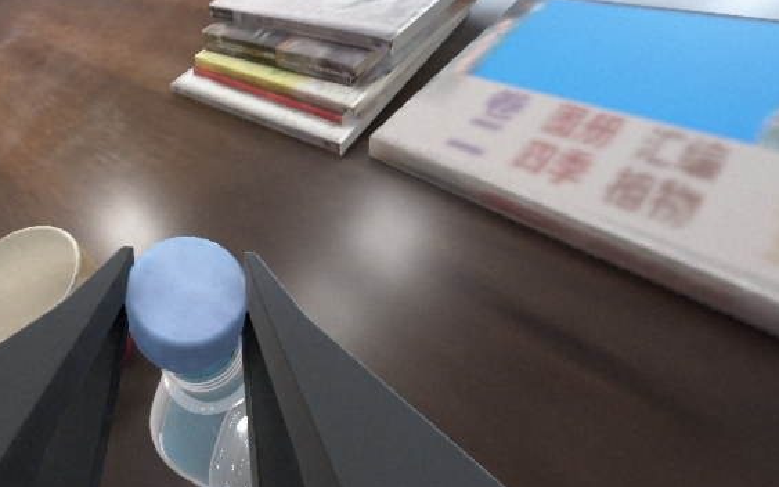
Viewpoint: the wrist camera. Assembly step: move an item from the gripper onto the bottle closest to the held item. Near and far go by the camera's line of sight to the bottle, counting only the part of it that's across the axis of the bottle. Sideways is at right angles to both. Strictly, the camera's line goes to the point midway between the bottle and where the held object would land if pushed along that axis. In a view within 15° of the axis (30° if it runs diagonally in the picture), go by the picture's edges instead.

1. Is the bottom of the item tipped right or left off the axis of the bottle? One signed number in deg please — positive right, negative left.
-12.6
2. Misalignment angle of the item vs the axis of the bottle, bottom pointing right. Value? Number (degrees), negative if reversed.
-12.6
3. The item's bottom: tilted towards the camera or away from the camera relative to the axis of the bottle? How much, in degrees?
Away, 9.4 degrees
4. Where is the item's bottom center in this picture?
(186, 314)
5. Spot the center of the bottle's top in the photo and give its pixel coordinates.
(197, 334)
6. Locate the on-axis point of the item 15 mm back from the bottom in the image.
(186, 286)
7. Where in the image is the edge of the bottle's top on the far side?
(178, 299)
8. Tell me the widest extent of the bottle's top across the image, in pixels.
95 px
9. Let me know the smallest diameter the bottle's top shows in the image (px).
85 px
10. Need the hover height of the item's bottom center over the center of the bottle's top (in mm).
13.2 mm
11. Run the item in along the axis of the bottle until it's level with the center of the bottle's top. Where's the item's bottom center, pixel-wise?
(197, 336)
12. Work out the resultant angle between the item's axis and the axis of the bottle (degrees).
15.7 degrees
